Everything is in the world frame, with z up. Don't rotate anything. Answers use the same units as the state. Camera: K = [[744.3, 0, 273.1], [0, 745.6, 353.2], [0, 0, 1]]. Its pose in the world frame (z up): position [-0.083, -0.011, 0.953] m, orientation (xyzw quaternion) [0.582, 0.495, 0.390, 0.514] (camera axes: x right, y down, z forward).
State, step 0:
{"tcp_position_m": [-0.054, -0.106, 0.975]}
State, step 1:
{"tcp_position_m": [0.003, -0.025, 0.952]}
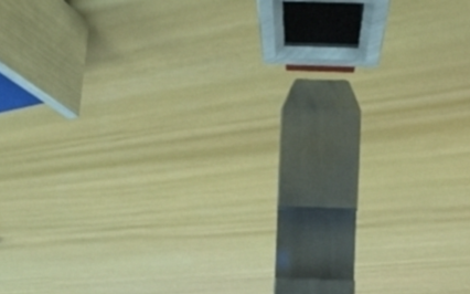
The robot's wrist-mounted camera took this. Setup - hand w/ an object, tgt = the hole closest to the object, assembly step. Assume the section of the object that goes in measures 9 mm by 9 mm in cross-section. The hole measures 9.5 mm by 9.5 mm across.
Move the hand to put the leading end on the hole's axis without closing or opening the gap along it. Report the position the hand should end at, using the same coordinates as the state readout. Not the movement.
[0.003, -0.025, 0.952]
